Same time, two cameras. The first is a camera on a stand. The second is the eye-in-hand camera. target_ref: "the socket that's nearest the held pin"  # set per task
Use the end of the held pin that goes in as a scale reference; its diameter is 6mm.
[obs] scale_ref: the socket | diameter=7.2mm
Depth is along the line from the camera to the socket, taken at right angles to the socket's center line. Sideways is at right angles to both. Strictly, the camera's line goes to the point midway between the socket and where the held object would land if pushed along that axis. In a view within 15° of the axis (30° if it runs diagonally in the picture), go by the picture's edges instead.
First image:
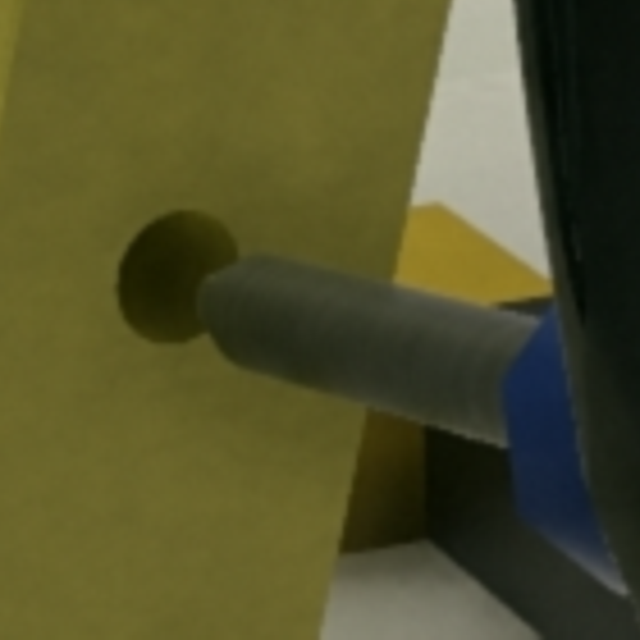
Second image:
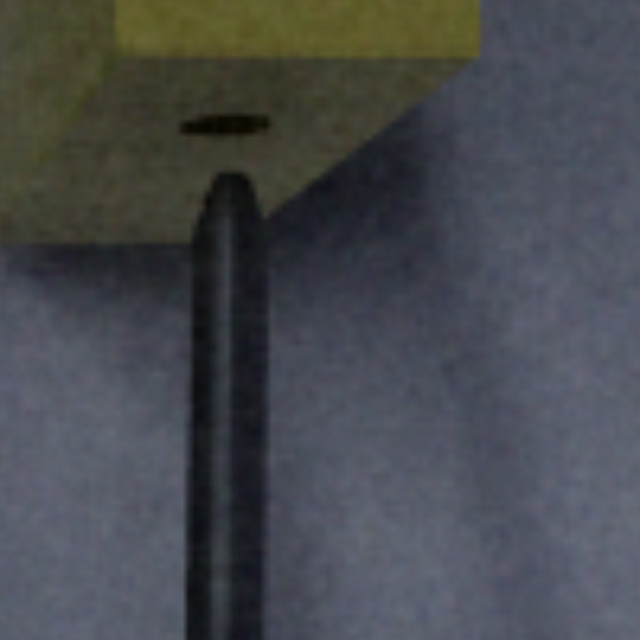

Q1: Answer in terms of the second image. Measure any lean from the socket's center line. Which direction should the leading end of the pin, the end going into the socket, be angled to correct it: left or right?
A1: left
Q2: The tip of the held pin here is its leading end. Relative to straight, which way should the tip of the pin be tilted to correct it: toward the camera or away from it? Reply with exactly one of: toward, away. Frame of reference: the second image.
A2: toward
